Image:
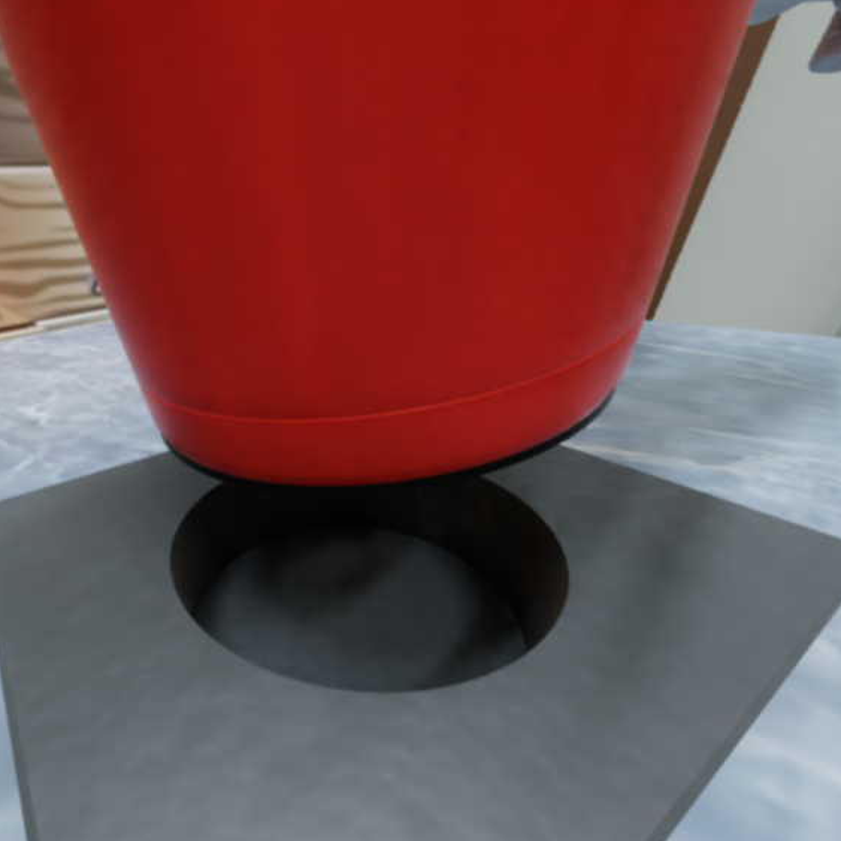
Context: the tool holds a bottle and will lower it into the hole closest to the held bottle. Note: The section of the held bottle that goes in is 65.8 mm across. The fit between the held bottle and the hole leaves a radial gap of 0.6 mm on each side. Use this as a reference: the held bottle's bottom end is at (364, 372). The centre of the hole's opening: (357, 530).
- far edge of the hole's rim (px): (362, 449)

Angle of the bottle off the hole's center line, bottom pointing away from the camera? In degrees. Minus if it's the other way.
6

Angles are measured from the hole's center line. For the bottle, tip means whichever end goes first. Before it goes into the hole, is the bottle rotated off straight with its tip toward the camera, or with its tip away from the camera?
It's rotated with its tip away from the camera.

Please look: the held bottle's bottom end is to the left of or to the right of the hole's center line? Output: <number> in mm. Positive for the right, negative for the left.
-1
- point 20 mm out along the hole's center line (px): (364, 424)
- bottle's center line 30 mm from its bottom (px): (350, 103)

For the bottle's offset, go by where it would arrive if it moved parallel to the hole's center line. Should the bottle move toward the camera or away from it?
toward

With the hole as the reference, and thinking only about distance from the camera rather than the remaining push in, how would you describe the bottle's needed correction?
Closer to the camera
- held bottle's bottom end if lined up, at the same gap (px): (366, 385)

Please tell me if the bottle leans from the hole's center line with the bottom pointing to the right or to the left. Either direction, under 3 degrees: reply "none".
right

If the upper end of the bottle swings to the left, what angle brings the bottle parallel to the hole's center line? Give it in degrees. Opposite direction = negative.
-6
